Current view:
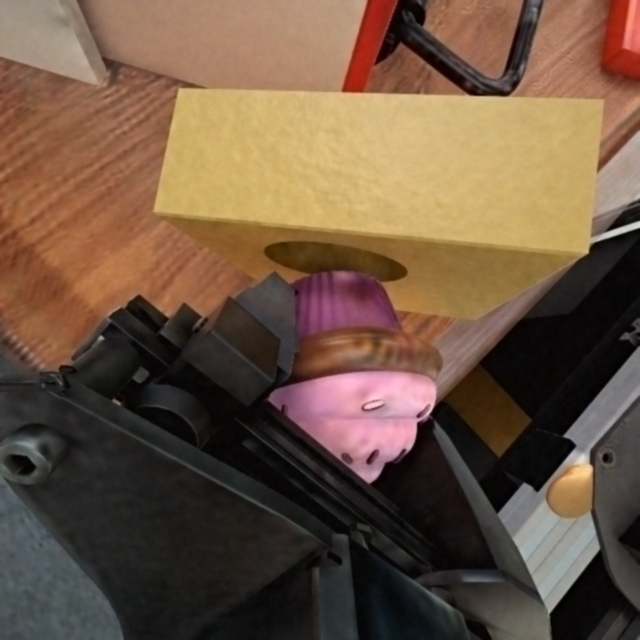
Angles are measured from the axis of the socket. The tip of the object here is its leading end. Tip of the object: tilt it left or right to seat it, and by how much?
Right by 13°
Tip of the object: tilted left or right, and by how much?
Left by 13°
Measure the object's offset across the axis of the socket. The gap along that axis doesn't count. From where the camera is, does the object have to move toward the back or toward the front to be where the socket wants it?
front
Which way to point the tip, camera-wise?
Toward the camera.
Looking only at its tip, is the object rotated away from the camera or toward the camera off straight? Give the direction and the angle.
Away from the camera, 17°
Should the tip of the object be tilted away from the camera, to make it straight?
No
